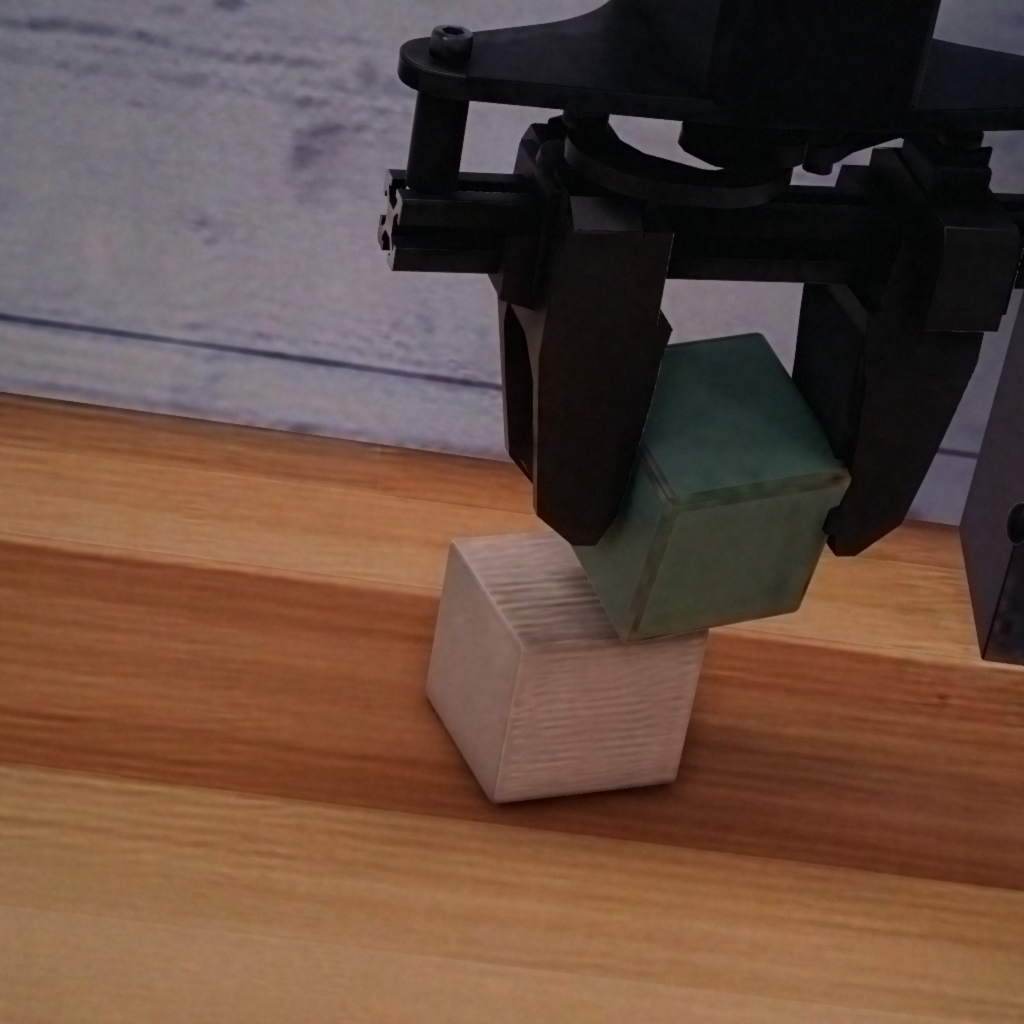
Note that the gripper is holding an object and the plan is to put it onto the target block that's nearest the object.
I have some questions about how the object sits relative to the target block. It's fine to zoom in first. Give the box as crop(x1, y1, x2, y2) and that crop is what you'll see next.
crop(350, 220, 970, 840)
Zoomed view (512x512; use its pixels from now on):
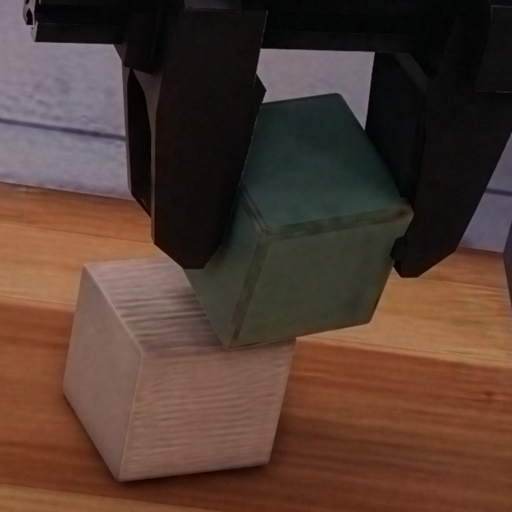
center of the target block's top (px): (189, 297)
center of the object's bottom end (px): (263, 277)
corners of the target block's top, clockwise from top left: (81, 259), (233, 248), (300, 336), (141, 351)
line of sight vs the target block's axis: 59°
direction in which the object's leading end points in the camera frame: [-0.20, 0.68, 0.70]
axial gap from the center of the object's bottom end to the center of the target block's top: 9.4 mm
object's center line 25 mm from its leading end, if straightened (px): (289, 152)
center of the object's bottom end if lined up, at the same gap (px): (197, 252)
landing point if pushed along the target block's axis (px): (254, 321)

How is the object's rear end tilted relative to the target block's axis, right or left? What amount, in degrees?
right, 5°

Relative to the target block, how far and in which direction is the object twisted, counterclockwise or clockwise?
It's twisted 4° counterclockwise.

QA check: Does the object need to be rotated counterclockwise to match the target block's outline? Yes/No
No

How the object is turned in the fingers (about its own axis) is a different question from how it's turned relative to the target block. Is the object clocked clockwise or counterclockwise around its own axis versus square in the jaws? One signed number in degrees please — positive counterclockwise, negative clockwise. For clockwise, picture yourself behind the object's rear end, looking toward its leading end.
12

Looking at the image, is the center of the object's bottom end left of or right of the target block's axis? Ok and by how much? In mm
right, 12.1 mm

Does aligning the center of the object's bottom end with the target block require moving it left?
yes

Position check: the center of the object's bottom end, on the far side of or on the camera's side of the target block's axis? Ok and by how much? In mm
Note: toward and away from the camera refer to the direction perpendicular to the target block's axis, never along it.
camera's side, 3.7 mm

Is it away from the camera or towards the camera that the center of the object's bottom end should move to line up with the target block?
away

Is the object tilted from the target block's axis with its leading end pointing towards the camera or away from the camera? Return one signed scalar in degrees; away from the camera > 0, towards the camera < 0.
14

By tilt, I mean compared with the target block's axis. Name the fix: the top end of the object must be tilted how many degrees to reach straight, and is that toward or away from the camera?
14 degrees away from the camera
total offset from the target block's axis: 12.7 mm
